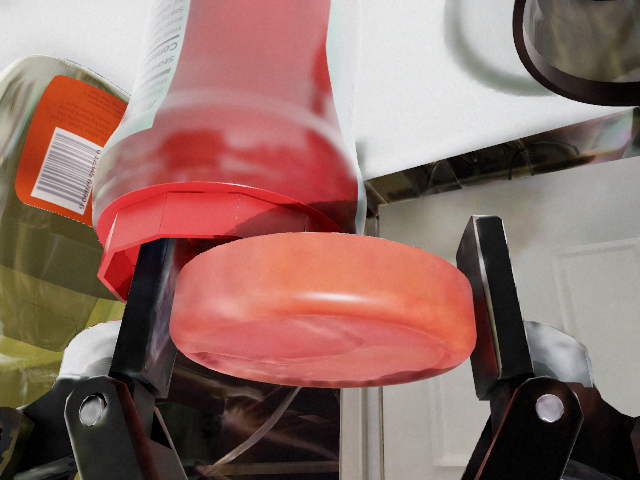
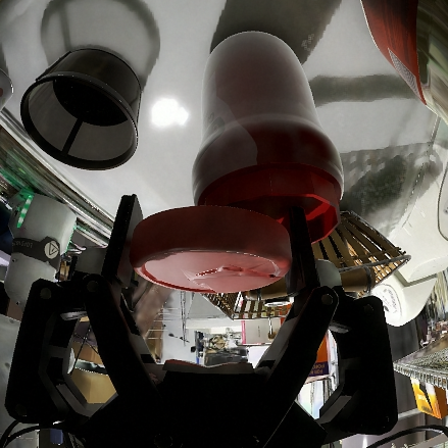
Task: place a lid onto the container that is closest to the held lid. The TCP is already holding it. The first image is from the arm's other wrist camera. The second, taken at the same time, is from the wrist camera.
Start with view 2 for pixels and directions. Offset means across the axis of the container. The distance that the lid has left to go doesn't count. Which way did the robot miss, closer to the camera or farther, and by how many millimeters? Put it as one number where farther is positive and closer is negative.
+3.1 mm
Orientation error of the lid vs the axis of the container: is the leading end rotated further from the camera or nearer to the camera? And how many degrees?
further, 1°
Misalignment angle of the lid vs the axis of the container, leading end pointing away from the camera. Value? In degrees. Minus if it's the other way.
1
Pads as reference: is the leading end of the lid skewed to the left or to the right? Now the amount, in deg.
left, 1°
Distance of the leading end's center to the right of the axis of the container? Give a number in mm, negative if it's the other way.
-25.9
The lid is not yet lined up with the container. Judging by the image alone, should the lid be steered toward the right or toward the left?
Toward the right
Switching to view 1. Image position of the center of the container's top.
(223, 292)
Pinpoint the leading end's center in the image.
(323, 298)
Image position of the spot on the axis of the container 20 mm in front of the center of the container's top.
(212, 374)
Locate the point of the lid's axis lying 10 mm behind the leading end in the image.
(322, 341)
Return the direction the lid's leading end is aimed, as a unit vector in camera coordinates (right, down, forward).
[0.04, -0.88, 0.46]
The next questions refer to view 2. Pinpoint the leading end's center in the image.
(210, 245)
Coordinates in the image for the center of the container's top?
(272, 231)
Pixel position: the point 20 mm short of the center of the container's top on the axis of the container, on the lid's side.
(276, 277)
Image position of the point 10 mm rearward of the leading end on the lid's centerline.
(210, 267)
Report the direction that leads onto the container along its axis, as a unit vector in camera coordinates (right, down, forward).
[0.01, -0.75, 0.66]
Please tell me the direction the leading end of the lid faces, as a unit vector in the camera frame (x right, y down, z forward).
[0.01, -0.74, 0.67]
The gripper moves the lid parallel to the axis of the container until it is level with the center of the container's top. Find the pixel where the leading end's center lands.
(211, 236)
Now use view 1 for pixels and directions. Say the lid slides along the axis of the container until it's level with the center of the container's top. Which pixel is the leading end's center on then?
(324, 282)
